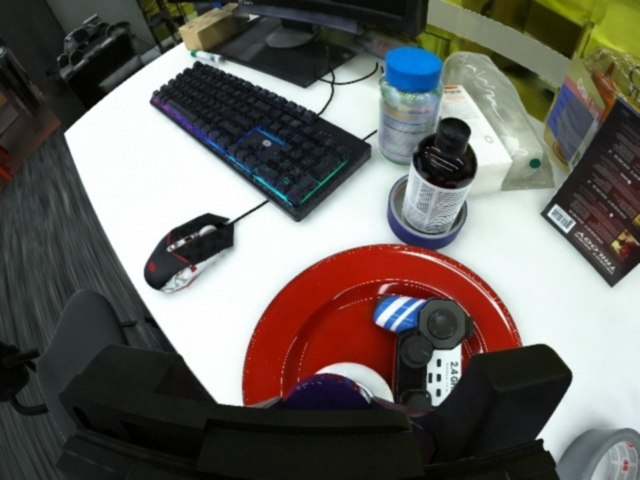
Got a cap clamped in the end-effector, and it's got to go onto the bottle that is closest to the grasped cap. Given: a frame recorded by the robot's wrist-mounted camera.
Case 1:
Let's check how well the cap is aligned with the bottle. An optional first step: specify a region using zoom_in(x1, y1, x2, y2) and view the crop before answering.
zoom_in(220, 320, 380, 480)
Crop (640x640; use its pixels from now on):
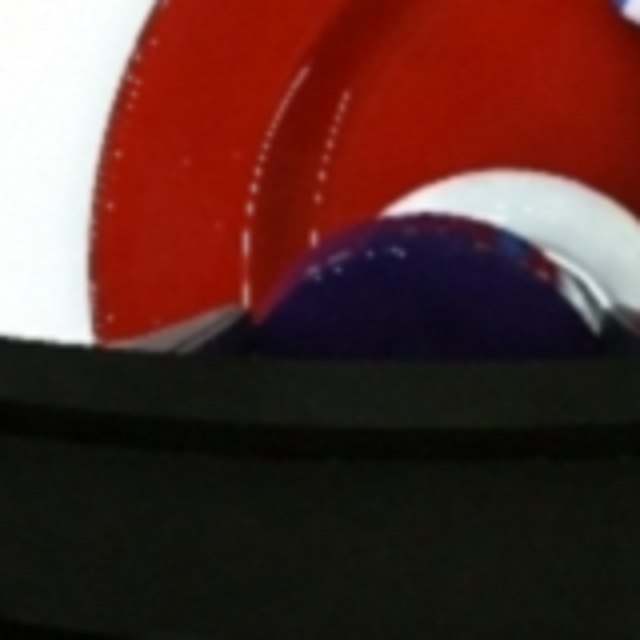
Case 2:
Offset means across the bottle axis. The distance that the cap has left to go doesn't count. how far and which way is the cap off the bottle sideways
9.3 mm left
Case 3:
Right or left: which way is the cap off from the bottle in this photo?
It's off to the left.
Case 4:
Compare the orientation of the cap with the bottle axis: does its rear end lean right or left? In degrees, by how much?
Hard to tell from this view: probably between 6 degrees left and 30 degrees right. I'd look again from closer, or from another side.
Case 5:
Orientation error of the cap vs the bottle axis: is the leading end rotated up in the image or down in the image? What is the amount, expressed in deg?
Can't tell exactly from this view: probably between 26 degrees up and 10 degrees down. I'd look again from closer, or from another side.
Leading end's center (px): (424, 376)
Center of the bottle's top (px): (497, 365)
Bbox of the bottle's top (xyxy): [361, 232, 636, 496]
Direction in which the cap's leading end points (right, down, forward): [0.02, 0.18, 0.98]
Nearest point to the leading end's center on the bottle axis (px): (494, 372)
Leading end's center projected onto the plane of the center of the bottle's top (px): (432, 369)
